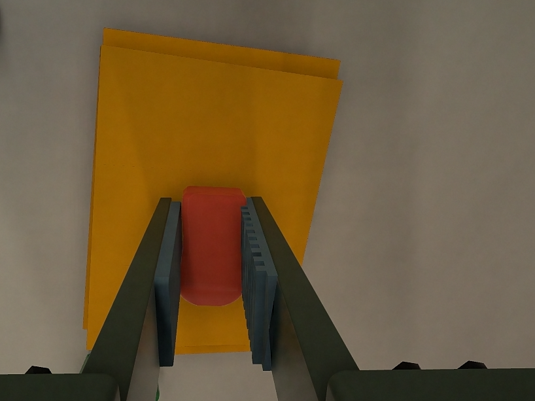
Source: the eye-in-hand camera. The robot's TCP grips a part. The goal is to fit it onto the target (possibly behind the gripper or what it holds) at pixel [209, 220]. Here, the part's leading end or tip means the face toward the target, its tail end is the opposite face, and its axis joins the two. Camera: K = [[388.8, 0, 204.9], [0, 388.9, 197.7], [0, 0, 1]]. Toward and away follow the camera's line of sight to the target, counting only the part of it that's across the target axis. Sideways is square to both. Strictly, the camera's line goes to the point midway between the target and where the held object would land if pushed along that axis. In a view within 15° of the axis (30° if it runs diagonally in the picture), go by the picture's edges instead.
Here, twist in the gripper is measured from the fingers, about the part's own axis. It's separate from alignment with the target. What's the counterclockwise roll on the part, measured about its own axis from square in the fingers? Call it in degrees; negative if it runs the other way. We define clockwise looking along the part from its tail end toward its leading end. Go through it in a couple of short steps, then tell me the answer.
Across its leading end, its midline runs from [181, 236] to [239, 238]
Square in the fingers, that would run from [181, 237] to [239, 236]
So it's rolled about 3° clockwise
So: -3

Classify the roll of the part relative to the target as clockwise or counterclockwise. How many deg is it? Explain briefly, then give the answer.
Across its leading end, its midline runs from [181, 236] to [239, 238]
Matched to the target, that would run from [181, 234] to [239, 240]
So it's rolled about 4° counterclockwise
So: Counterclockwise, 4°

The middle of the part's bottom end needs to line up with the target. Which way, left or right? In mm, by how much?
Right, 2.5 mm

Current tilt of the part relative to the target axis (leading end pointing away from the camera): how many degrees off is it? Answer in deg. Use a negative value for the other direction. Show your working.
Leading end at [210, 237]
10 mm back along its center line: [211, 250]
If it were straight, that would be at [218, 250]
The difference has a component of 3.4 px toward the camera
At about 2.89 px/mm, that's 3.4 / 2.89 = 1.2 mm
Its tail end leans asin(1.2 / 10) = 7° that way, so its leading end points away from the camera
So: 7

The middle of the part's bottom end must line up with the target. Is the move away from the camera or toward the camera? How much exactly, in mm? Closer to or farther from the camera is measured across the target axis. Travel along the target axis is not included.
Toward, 3.2 mm

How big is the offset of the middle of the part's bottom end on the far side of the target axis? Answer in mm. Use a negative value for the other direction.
3.2

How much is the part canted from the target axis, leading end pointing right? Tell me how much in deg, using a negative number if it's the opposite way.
9

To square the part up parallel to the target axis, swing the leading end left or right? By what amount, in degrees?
Left, 9°
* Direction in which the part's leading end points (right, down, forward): [-0.02, -0.29, 0.96]
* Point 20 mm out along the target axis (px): [224, 245]
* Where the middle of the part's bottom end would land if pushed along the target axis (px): [207, 231]
